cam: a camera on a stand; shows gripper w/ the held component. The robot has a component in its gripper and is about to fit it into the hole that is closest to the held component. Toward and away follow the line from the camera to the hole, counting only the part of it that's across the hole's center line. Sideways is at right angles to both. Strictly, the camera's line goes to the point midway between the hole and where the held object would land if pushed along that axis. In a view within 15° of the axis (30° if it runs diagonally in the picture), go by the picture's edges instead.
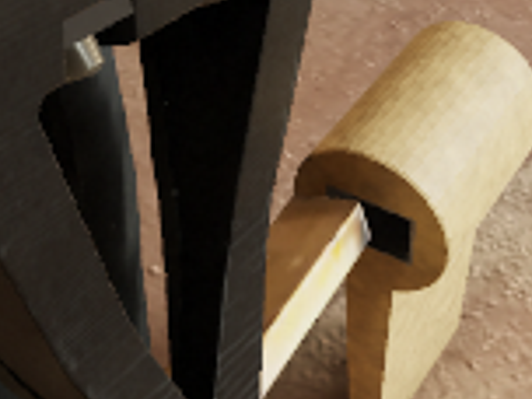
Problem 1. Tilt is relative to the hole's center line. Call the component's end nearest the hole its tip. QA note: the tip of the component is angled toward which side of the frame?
Left
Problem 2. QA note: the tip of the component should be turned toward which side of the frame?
Right
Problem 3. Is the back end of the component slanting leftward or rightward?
It slants rightward.
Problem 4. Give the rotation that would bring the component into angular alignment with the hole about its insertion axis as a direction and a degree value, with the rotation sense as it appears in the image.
clockwise 19 deg
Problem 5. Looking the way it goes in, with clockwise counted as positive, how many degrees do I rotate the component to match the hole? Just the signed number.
+19
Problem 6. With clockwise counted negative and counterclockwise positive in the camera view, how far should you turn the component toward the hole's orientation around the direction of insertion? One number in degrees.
-19°
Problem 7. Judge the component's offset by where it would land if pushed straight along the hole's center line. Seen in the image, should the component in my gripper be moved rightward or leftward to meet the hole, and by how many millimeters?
Rightward, 5 mm
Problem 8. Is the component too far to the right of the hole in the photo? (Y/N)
N
